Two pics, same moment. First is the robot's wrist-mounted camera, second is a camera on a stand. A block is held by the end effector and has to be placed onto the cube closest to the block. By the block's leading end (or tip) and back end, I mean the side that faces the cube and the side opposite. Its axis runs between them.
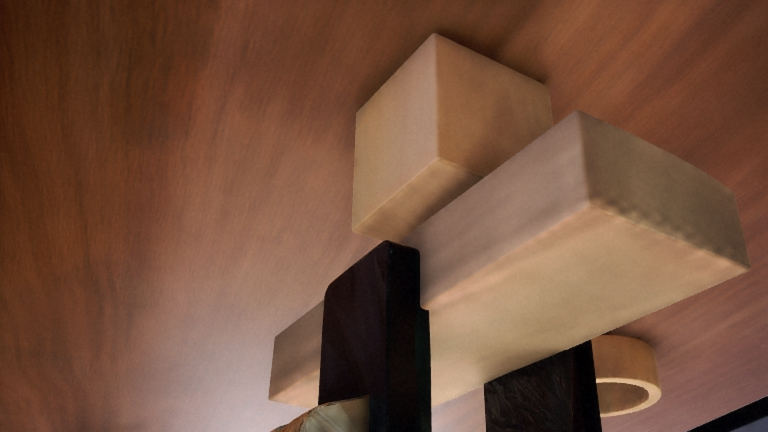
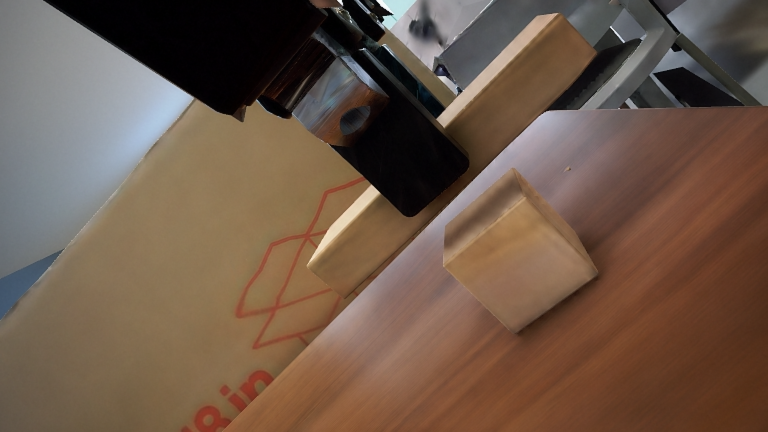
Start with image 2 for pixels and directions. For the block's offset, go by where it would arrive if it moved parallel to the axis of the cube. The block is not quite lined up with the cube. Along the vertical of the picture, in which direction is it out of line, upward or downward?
Upward
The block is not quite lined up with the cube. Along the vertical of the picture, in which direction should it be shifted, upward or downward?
Downward
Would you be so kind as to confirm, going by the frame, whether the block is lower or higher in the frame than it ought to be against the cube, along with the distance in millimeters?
Higher, 2.6 mm
